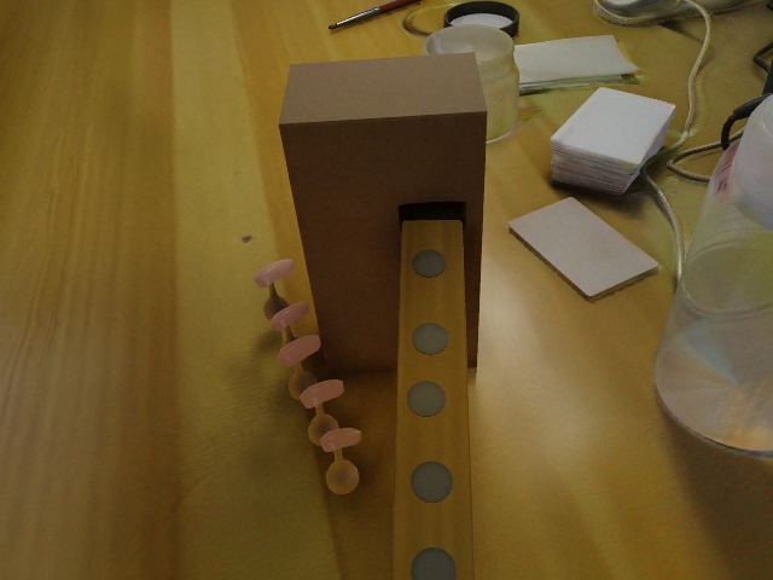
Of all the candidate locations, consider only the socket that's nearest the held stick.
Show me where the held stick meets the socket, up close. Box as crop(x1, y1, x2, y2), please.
crop(260, 190, 590, 520)
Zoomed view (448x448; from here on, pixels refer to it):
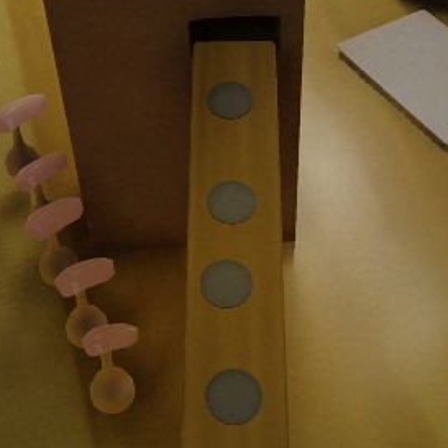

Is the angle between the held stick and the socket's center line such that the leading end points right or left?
Right

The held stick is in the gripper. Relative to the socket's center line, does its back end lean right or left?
Left

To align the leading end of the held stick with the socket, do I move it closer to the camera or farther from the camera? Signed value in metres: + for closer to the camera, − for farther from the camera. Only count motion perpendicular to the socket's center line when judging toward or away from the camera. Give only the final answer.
-0.0005

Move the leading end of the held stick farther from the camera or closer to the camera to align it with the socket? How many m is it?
Farther, 0.0005 m

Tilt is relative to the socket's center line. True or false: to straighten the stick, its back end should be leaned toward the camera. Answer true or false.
true
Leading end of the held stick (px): [234, 51]
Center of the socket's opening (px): [234, 36]
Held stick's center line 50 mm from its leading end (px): [234, 248]
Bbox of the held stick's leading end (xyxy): [193, 39, 275, 62]
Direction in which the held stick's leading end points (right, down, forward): [0.04, -0.81, 0.58]
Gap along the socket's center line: 0.0059 m
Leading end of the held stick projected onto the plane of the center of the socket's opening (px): [232, 34]
